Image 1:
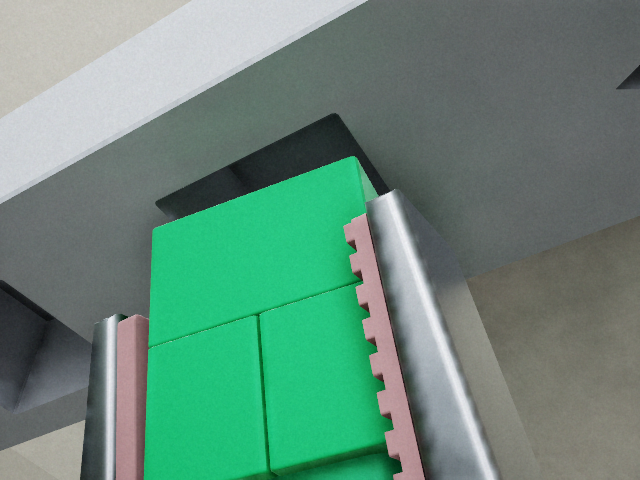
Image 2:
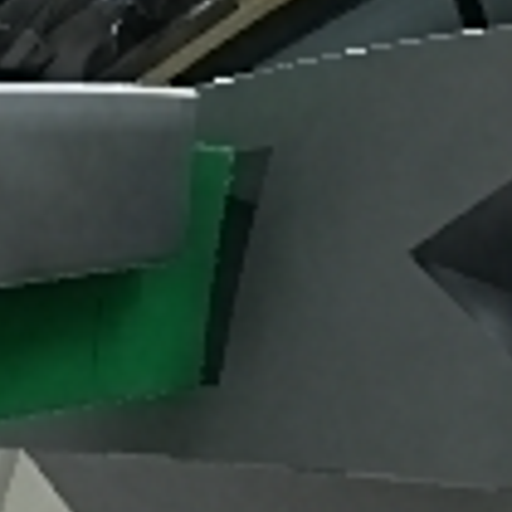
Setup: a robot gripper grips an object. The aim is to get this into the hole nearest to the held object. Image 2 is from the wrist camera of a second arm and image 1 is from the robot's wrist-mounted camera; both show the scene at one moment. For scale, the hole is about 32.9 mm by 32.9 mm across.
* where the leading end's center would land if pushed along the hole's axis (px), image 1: [295, 227]
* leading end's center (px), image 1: [295, 249]
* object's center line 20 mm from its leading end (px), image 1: [308, 365]
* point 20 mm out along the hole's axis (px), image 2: [78, 243]

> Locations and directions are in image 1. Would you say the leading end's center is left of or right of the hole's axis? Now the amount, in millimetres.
0.4 mm left
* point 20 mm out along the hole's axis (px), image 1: [296, 326]

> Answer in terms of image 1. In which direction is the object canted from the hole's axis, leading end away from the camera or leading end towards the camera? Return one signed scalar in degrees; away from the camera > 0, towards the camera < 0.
-9

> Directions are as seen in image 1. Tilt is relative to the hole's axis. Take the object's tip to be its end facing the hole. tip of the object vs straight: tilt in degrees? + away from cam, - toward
-9°
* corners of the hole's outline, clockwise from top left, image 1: [152, 202], [336, 111], [432, 252], [269, 315]
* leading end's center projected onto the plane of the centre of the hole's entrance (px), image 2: [181, 267]
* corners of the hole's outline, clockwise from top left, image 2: [154, 169], [273, 145], [219, 386], [107, 386]

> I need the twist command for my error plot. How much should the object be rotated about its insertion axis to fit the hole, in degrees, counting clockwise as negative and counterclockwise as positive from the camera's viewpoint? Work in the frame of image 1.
7°

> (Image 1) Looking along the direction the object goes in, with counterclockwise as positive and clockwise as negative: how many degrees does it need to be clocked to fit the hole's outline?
7°
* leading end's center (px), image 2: [157, 261]
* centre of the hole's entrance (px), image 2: [181, 269]
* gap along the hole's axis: 4.9 mm
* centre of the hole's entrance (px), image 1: [298, 228]

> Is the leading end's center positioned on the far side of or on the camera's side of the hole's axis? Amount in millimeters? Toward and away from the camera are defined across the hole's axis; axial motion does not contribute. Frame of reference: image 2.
0.3 mm to the far side
